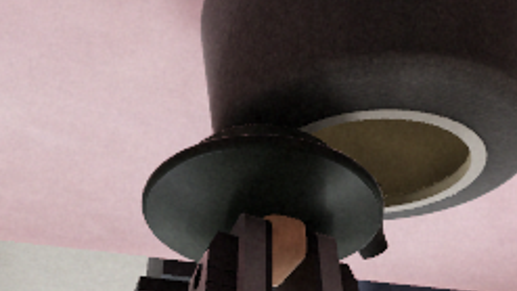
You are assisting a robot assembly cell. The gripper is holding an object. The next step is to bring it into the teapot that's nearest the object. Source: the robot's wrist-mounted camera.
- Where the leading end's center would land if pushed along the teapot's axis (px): (264, 157)
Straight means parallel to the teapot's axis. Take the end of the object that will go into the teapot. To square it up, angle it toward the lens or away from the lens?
Toward the lens
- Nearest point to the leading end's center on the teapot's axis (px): (373, 190)
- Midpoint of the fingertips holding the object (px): (273, 269)
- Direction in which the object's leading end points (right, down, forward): [0.04, -0.88, 0.48]
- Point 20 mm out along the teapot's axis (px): (375, 239)
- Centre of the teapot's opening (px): (372, 170)
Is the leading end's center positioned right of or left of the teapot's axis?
Left
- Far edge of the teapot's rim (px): (366, 209)
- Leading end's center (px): (263, 177)
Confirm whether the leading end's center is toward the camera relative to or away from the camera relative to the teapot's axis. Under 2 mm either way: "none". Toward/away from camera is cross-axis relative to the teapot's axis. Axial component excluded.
Toward
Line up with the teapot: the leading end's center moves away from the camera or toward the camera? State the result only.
Away
